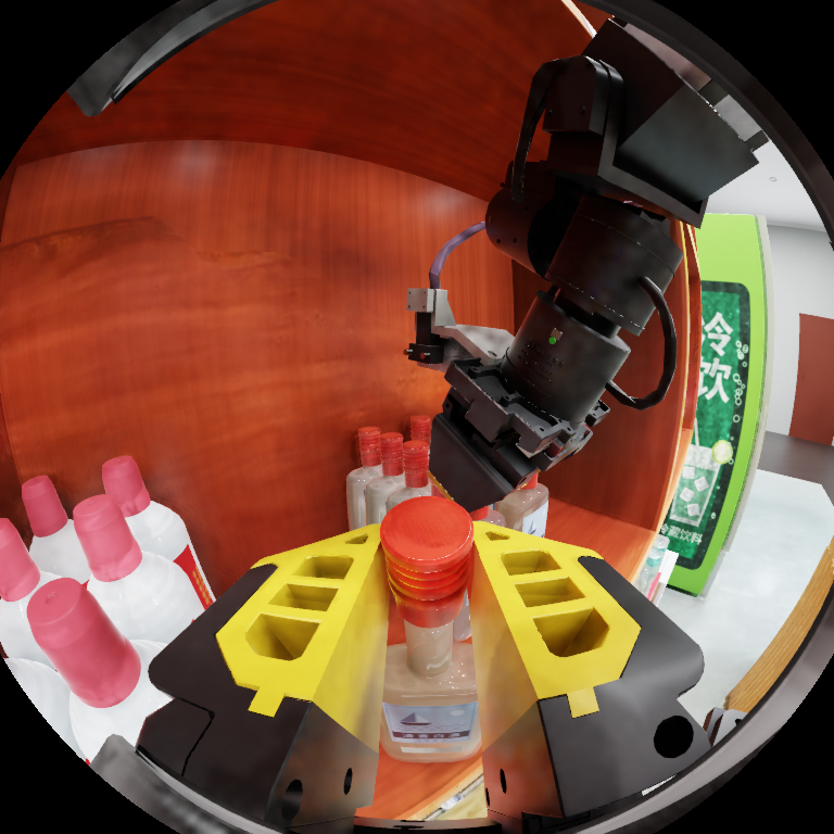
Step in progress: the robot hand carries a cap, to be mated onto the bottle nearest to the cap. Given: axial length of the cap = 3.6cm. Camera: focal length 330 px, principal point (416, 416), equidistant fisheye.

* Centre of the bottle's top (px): (428, 615)
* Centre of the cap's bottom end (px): (429, 600)
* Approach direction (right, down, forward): [0.04, 0.97, 0.24]
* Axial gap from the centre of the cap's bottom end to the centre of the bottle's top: 19.0 mm
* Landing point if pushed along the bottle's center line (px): (430, 636)
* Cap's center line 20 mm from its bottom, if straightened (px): (428, 551)
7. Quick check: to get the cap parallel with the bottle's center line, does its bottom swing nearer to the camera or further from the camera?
Nearer
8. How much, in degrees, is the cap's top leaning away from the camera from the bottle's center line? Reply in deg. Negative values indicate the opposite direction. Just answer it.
-15
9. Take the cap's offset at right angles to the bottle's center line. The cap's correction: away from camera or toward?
Away from the camera.
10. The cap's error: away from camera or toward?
Toward the camera.
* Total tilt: 15 degrees
